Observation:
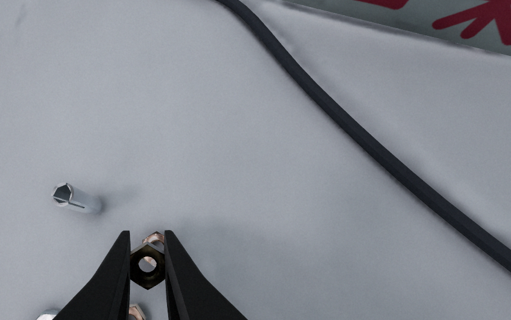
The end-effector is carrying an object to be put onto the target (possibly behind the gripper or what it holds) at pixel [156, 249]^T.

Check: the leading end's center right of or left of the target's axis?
left
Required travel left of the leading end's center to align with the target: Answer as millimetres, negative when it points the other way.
-2.3
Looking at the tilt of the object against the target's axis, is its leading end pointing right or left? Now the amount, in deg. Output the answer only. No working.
6° left
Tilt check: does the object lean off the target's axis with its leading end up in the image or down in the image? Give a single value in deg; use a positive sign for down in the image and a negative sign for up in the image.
-11
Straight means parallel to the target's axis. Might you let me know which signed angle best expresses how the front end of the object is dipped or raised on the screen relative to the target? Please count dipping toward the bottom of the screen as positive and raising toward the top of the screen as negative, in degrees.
-11°
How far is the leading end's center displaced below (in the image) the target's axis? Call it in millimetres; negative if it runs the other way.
3.6
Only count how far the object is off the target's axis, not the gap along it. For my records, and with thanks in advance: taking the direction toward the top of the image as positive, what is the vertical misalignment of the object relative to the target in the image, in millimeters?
-3.6 mm
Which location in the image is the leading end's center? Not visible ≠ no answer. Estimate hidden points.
[147, 261]
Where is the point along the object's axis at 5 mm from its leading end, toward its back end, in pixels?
[147, 265]
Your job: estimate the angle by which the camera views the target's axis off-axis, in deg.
5
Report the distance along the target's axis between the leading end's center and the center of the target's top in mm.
Hard to tell when looking along the axis: roughly 16 to 31 mm. A side view would help.
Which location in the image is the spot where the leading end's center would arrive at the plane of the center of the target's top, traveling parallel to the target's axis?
[152, 256]
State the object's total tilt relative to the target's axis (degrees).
12
